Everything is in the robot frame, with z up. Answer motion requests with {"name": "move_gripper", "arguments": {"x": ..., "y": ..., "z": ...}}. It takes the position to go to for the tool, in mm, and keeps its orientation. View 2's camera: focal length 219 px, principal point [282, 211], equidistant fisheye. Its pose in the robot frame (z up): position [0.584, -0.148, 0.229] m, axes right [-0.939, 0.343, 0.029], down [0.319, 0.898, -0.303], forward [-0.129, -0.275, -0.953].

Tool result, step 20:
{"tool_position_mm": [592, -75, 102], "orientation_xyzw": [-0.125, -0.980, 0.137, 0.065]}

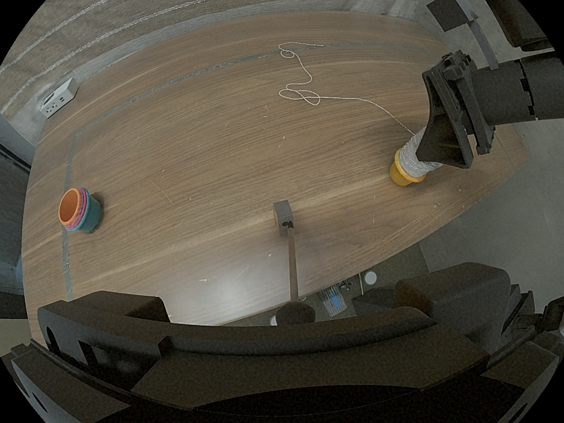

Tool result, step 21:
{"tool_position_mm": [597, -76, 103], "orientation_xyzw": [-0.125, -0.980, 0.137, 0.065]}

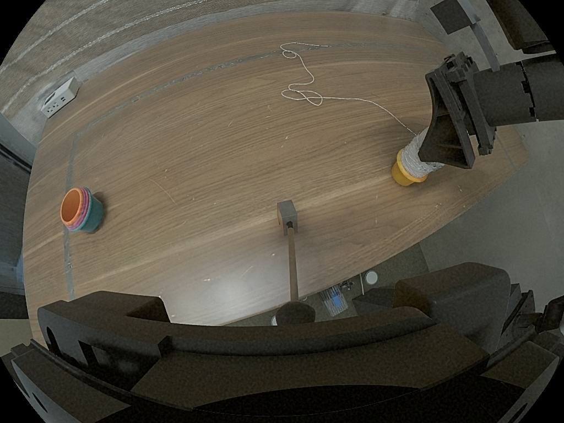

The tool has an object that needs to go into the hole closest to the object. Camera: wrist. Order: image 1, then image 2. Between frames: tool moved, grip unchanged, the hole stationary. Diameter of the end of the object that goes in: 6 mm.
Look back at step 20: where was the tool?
[592, -75, 102]
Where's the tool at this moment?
[597, -76, 103]
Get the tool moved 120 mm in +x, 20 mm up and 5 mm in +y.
{"name": "move_gripper", "arguments": {"x": 717, "y": -71, "z": 123}}
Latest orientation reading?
[-0.125, -0.980, 0.137, 0.065]
